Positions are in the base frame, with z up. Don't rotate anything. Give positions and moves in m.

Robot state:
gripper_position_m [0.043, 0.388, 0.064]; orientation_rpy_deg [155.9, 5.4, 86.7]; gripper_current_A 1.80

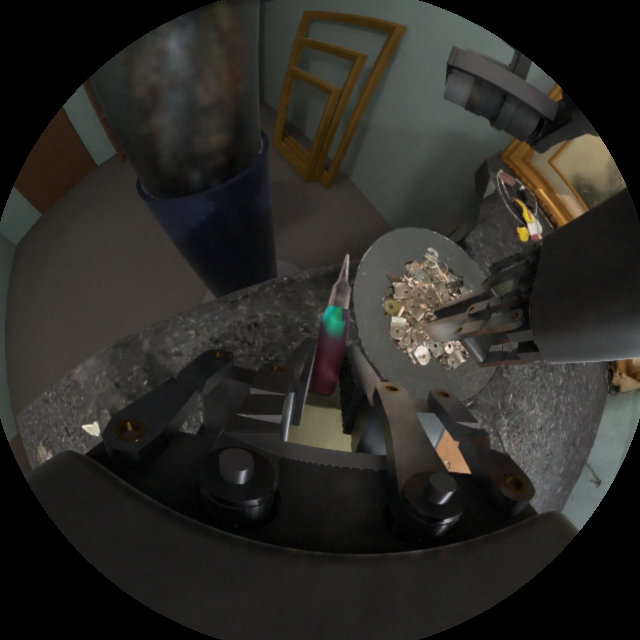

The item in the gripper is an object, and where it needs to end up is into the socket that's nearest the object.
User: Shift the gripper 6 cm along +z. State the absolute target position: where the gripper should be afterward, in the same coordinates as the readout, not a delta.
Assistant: [0.043, 0.388, 0.124]
